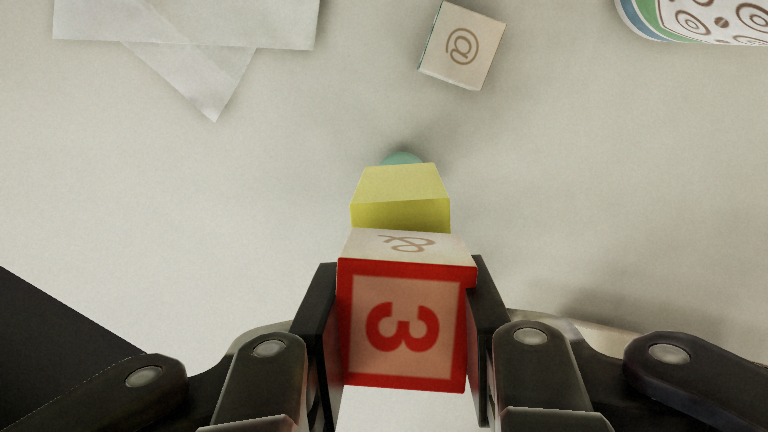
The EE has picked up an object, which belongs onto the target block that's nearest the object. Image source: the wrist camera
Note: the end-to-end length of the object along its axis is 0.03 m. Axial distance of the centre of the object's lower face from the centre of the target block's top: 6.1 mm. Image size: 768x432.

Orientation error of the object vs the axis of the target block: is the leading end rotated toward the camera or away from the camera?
away

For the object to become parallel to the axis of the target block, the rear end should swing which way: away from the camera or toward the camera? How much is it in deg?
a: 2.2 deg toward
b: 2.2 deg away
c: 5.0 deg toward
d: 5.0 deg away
d

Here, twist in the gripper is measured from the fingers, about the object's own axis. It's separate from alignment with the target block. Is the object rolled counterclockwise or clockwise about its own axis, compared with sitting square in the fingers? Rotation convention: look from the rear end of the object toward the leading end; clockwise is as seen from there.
clockwise

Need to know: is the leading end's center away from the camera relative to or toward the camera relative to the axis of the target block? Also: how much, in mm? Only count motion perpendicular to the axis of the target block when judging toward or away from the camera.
away, 8 mm

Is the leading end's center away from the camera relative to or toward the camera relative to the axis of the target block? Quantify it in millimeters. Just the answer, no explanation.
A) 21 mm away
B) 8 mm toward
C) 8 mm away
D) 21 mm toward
C

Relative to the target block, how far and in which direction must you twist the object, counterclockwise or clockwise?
Twist it 7.5° counterclockwise.

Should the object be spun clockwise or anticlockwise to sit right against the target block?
anticlockwise

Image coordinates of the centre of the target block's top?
(402, 248)

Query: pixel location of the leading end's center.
(401, 281)

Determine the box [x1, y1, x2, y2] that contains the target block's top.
[348, 197, 453, 296]

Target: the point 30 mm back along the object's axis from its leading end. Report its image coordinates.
(402, 328)

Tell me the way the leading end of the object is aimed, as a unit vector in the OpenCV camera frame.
[0.03, -0.19, 0.98]

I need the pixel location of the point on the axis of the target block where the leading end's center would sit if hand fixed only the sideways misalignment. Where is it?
(402, 256)

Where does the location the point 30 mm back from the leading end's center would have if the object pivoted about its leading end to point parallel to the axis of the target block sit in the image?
(402, 338)

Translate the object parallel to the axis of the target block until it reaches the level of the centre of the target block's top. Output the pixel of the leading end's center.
(401, 273)
